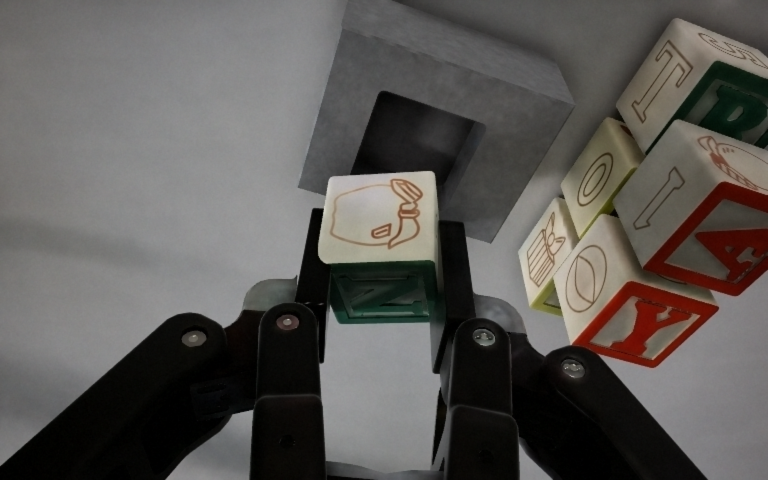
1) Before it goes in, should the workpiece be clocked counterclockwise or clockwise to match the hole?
clockwise
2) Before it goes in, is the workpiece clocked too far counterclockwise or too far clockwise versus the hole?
counterclockwise
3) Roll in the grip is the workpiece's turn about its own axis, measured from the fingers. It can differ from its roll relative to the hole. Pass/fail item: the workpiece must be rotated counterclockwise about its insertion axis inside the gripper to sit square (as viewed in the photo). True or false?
False
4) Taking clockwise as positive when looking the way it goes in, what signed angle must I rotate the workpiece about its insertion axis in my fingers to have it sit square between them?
13°
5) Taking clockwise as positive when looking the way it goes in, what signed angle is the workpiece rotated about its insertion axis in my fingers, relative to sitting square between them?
-13°
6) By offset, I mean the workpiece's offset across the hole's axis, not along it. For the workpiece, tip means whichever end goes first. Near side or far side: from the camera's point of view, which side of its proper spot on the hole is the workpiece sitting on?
Far side
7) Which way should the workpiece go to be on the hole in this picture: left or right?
right
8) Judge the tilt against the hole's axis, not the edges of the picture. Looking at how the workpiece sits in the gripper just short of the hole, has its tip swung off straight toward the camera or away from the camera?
Its tip has swung 12° toward the camera.
